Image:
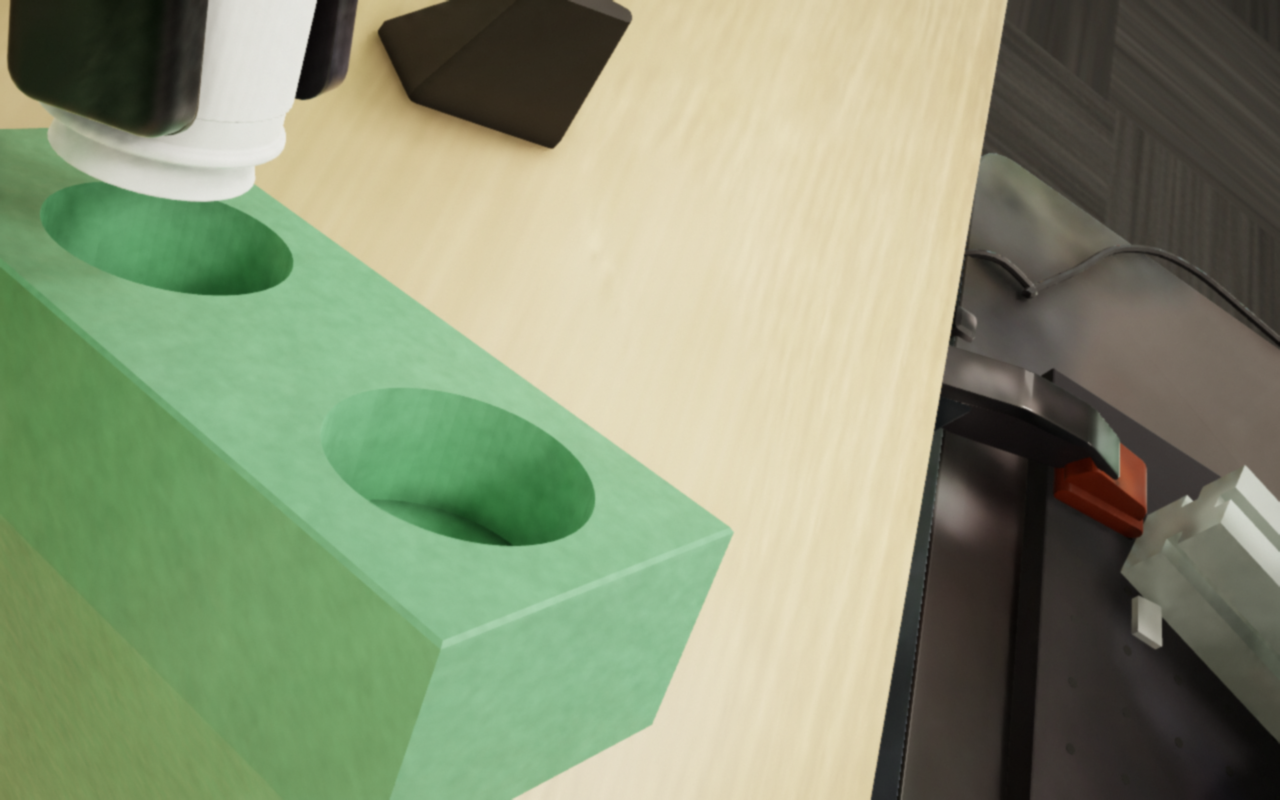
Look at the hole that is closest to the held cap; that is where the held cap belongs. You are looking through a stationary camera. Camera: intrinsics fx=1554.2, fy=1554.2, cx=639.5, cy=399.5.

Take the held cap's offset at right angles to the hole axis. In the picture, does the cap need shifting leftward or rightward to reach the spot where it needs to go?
It needs shifting rightward.

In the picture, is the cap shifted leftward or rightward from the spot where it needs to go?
It's shifted leftward.

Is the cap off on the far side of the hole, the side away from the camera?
No

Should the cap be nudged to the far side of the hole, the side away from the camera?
Yes

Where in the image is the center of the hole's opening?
[170, 235]

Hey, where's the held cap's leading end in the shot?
[153, 156]

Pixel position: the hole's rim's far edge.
[179, 189]

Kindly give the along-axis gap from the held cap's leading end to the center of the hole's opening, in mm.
14.4

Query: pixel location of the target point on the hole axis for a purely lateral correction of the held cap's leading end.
[191, 139]

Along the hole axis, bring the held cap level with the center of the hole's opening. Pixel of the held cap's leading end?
[132, 256]
